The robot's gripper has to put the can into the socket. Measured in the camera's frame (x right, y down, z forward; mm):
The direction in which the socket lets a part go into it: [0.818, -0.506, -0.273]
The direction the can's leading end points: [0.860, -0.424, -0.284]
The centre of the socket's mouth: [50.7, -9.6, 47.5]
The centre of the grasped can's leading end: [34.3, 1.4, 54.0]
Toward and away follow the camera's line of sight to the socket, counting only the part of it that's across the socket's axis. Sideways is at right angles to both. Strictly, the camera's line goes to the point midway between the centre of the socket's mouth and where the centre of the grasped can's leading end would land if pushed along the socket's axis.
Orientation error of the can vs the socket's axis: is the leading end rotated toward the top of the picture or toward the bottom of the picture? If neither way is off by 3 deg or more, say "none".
Down
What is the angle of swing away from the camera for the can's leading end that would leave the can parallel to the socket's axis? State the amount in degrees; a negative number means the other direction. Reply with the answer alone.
-1
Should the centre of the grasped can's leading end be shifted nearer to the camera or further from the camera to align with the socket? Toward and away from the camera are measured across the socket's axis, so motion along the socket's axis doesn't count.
Nearer
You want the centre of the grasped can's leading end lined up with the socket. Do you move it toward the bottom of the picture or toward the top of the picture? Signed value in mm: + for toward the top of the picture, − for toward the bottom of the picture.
0.5
